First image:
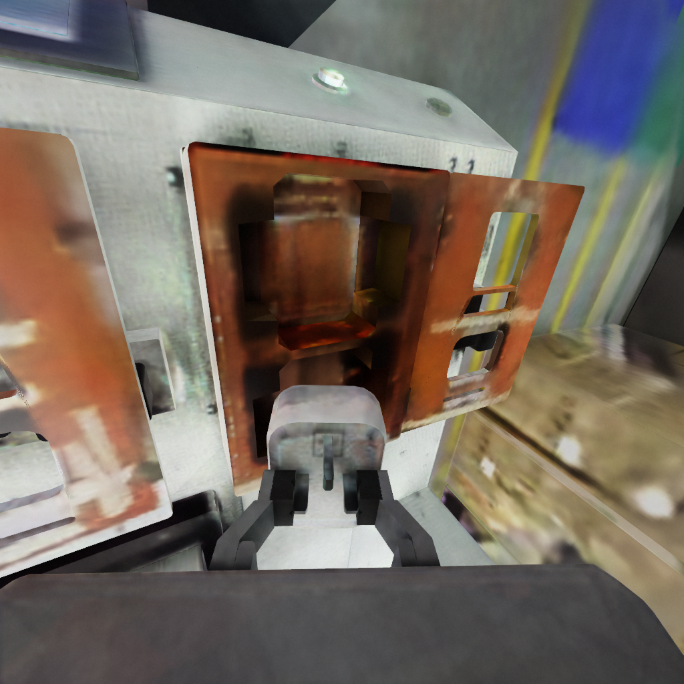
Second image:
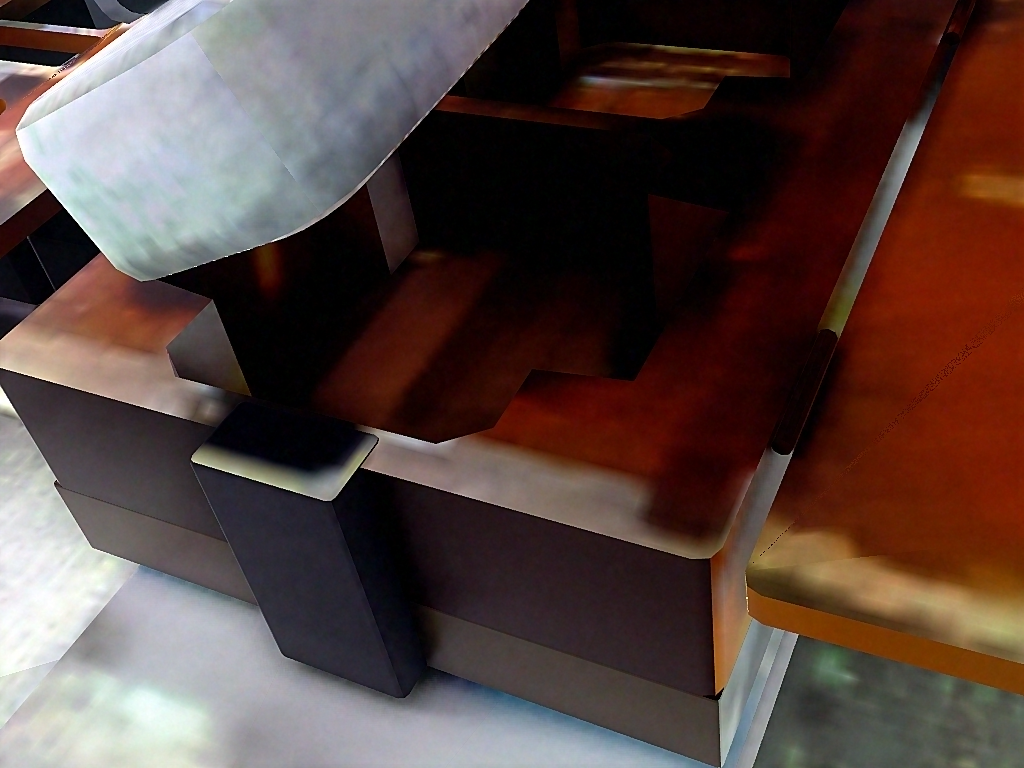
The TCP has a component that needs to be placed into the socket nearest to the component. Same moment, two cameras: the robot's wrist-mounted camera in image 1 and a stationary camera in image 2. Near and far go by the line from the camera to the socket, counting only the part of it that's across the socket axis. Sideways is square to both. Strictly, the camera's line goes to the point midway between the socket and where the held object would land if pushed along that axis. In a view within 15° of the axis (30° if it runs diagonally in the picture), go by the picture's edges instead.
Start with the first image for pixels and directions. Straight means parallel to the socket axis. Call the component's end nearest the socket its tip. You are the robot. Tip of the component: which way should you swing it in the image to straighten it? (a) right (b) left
b
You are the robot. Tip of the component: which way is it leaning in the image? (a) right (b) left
a
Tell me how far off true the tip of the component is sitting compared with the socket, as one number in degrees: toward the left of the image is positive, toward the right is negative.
-22.1°
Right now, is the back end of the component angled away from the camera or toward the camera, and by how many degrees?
Toward the camera, 10.6 degrees
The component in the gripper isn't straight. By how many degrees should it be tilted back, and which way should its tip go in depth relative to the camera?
10.6°, tip toward the camera
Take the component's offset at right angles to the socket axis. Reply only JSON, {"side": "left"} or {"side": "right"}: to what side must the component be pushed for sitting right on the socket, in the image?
{"side": "right"}
